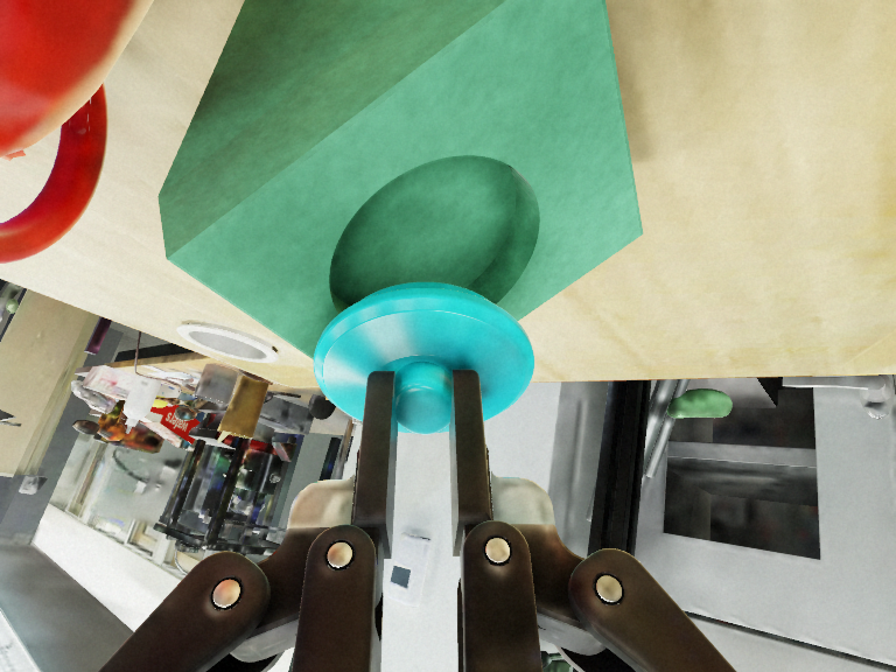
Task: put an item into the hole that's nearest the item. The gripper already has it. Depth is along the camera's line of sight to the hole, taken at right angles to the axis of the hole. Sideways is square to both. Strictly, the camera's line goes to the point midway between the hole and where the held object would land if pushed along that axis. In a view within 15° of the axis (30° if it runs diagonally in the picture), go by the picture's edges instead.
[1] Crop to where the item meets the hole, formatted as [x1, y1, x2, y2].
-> [190, 10, 710, 530]
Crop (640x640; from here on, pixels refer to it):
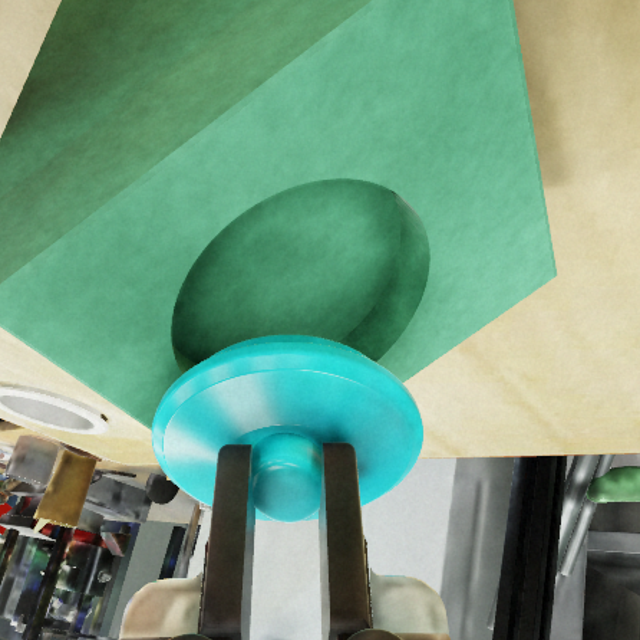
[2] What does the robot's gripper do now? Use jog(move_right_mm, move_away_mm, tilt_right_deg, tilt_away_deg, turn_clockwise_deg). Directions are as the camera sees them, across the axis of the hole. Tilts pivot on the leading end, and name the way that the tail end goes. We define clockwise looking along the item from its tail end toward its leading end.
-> jog(15.3, -13.9, 22, 10, 0)
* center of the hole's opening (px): (308, 310)
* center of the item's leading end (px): (289, 413)
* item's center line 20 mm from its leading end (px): (287, 487)
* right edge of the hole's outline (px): (427, 236)
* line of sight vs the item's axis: 48°
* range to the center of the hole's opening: 13.6 cm
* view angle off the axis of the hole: 45°
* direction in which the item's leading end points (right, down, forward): [-0.01, -0.74, 0.68]
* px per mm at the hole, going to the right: 4.7
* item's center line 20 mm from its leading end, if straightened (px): (327, 481)
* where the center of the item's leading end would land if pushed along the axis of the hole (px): (272, 382)
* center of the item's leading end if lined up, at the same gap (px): (328, 340)
